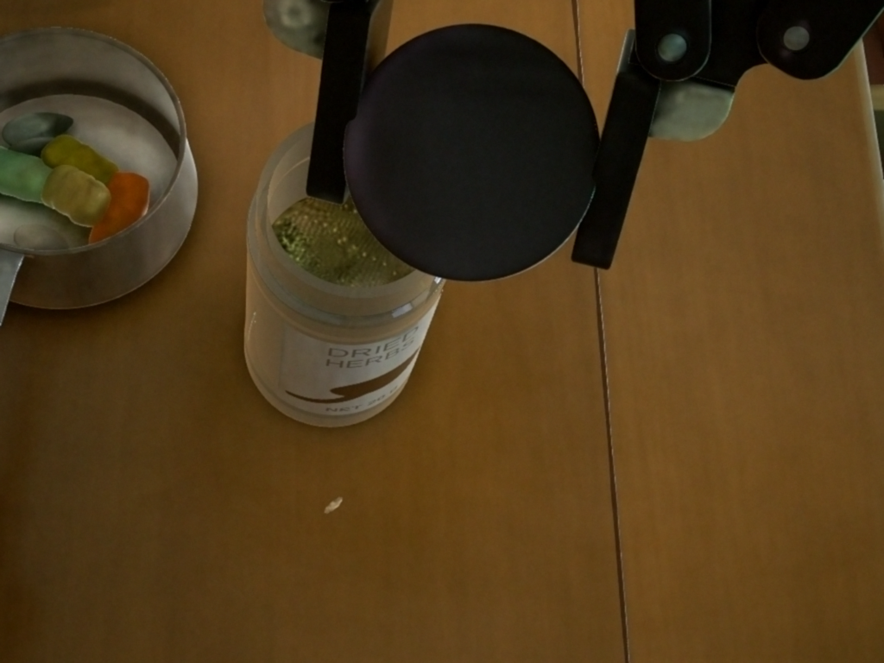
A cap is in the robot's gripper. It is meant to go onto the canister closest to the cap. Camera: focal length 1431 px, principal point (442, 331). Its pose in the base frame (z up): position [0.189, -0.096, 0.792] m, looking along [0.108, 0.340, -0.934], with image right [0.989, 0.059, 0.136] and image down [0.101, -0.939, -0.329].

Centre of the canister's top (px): (357, 203)
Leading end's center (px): (474, 158)
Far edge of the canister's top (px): (383, 117)
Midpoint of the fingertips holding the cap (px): (463, 215)
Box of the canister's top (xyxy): [256, 113, 457, 298]
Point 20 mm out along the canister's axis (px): (367, 157)
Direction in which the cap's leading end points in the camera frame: [0.07, -0.04, 1.00]
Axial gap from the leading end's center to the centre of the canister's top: 22.0 mm
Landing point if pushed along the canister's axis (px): (456, 208)
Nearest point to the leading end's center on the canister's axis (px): (368, 152)
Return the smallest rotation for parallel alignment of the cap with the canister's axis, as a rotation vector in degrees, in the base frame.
[-23, 10, 0]
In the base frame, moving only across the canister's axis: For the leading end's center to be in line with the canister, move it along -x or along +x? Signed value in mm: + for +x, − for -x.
-19.0
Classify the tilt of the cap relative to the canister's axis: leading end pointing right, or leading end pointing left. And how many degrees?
Right, 6°
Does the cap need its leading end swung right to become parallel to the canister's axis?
No
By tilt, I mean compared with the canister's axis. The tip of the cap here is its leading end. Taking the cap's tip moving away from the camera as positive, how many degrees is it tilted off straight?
24°
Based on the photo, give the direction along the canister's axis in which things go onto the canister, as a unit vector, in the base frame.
[0.00, 0.00, -1.00]
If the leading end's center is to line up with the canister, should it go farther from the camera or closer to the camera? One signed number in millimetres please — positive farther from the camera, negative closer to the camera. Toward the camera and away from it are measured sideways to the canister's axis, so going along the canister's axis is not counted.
-4.6
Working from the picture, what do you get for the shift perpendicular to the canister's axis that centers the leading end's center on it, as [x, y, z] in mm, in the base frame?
[-19.0, -1.3, 0.0]
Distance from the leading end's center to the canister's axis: 19.0 mm
